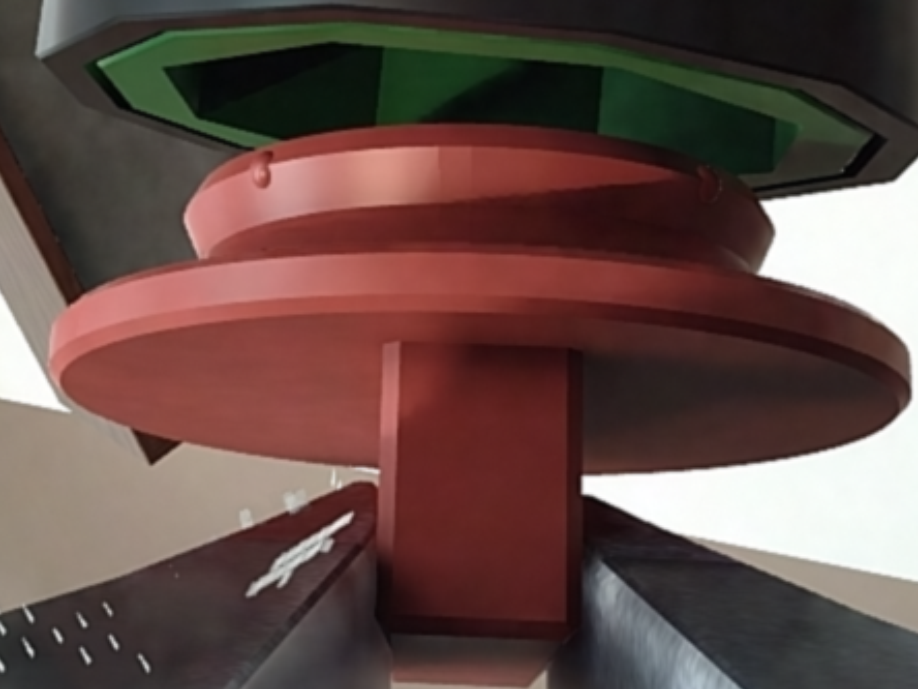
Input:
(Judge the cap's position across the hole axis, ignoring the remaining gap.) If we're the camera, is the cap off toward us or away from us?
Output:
away from us

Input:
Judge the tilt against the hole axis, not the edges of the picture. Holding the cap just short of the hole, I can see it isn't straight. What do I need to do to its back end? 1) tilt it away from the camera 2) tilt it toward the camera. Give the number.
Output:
1

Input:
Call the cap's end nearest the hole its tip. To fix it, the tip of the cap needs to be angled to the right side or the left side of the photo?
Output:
It needs to be angled to the right side.

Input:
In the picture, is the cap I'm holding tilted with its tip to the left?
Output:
Yes
